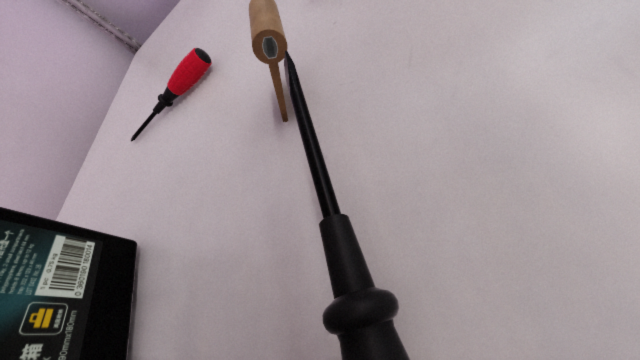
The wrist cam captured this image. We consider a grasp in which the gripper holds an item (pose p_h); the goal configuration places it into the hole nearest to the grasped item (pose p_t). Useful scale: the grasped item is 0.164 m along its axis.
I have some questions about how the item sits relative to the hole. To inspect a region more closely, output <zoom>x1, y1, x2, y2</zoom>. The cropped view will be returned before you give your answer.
<zoom>220, 0, 370, 150</zoom>
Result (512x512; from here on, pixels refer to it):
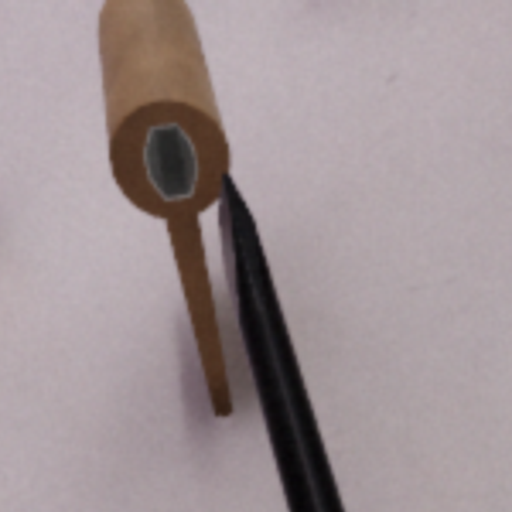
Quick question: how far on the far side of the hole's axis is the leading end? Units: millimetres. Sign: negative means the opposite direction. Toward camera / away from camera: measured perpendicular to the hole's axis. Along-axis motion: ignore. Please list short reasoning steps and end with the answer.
Leading end at [223, 194], hole at [171, 163]
Gap along the axis ≈ 27.3 mm
Pushed straight in, it lands at [197, 87]
Its miss has a component of 69.9 px to the near side
Scale that way ≈ 8.06 px/mm
Offset = 69.9 / 8.06 = 8.7 mm
Answer: -8.7
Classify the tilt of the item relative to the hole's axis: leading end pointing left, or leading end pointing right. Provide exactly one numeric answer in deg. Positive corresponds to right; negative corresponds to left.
-2
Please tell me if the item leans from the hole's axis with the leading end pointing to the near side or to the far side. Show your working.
Leading end at [223, 194]
30 mm back along its center line: [280, 387]
If it were straight, that would be at [264, 361]
The difference has a component of 29.9 px to the far side
At about 9.06 px/mm, that's 29.9 / 9.06 = 3.3 mm
Its rear end leans asin(3.3 / 30) = 6° that way, so its leading end points to the near side
Answer: near side
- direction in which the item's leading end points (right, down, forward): [-0.24, -0.83, 0.50]
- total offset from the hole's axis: 10.2 mm
